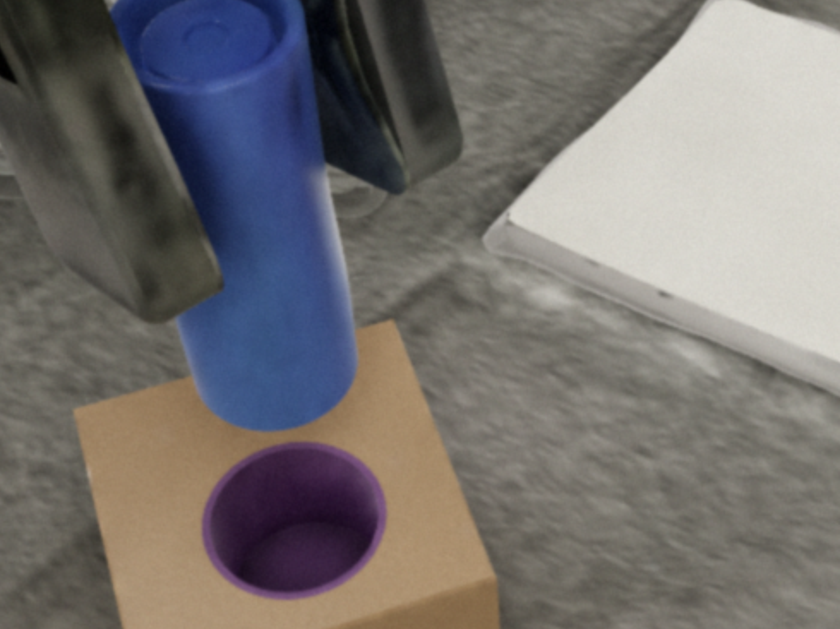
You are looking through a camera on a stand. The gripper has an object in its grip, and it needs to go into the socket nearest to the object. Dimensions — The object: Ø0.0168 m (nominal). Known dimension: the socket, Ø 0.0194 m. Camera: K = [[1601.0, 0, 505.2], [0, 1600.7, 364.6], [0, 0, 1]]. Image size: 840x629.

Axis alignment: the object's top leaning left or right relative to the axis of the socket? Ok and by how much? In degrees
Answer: 0°
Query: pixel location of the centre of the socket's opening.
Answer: (294, 517)
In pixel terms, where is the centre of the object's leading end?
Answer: (276, 364)
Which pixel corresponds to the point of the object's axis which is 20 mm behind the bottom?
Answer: (247, 231)
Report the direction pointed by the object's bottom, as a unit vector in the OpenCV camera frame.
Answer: [0.01, 0.61, 0.80]
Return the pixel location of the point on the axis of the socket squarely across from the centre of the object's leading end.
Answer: (258, 369)
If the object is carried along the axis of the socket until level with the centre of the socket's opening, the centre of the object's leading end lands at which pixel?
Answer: (309, 513)
